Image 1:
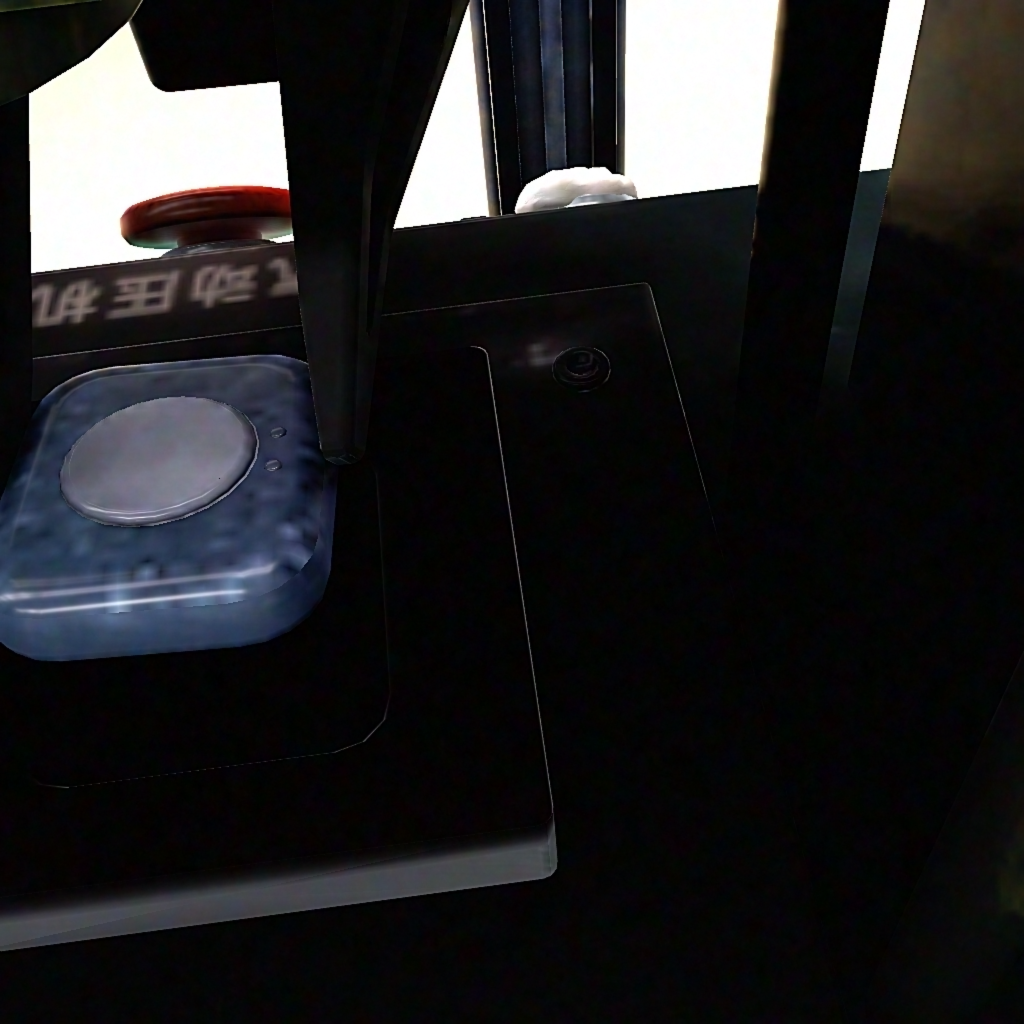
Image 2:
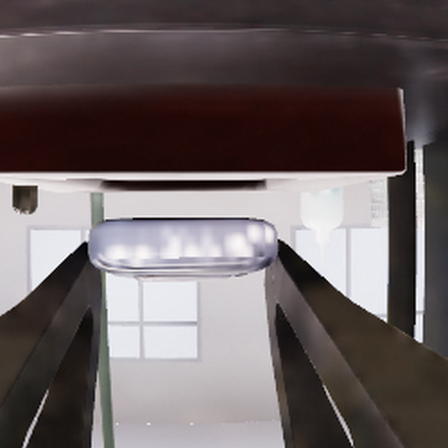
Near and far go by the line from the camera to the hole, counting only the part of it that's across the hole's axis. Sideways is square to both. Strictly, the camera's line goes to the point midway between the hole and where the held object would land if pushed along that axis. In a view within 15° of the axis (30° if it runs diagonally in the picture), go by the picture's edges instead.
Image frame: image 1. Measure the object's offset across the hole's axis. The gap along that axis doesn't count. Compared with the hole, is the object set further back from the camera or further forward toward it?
Further back
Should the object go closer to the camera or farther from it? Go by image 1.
Closer
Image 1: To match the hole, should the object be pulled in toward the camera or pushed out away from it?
Pulled in
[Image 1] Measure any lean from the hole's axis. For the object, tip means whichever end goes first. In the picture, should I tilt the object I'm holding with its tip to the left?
No
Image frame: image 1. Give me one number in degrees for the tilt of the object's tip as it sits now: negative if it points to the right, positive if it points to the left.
+4°
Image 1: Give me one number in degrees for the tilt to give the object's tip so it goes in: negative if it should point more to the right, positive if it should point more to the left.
-4°
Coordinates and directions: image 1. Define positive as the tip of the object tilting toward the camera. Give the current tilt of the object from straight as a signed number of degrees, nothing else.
8
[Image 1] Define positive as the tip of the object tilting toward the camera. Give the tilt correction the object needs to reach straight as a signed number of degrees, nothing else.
-8
